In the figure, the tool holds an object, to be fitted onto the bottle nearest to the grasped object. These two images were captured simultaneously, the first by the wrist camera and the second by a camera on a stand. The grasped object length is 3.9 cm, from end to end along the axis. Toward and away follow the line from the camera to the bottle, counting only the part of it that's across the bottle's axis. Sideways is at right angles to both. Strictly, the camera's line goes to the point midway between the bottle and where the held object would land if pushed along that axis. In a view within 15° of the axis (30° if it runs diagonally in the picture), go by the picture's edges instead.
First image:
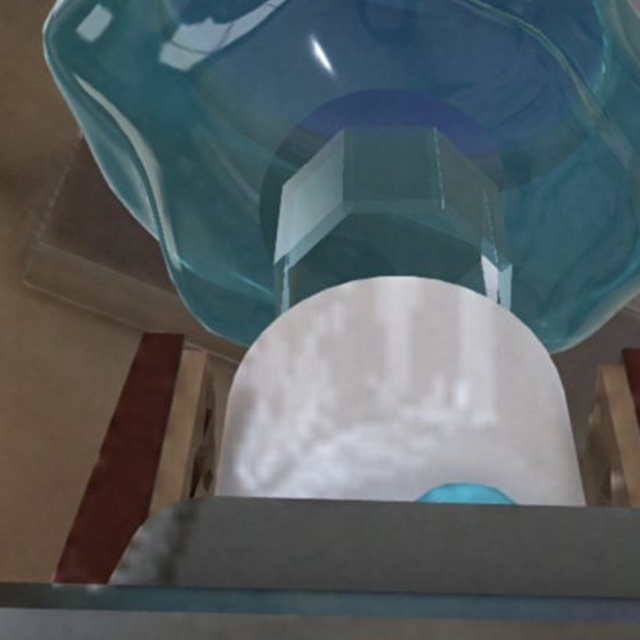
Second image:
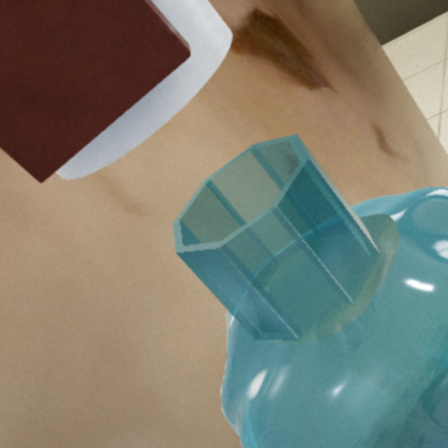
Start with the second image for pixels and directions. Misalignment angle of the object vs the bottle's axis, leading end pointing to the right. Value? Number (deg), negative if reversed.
0
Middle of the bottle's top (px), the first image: (392, 308)
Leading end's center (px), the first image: (397, 428)
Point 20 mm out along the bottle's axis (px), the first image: (397, 411)
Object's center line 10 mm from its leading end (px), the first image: (398, 491)
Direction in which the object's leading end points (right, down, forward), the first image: [-0.02, -0.47, 0.88]
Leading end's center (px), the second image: (142, 101)
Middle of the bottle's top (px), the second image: (237, 192)
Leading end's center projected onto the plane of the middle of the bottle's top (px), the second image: (225, 200)
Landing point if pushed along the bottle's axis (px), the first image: (393, 326)
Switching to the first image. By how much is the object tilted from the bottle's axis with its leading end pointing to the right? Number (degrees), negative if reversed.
0
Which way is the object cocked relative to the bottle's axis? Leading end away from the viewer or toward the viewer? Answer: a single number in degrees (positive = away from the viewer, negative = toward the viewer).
0
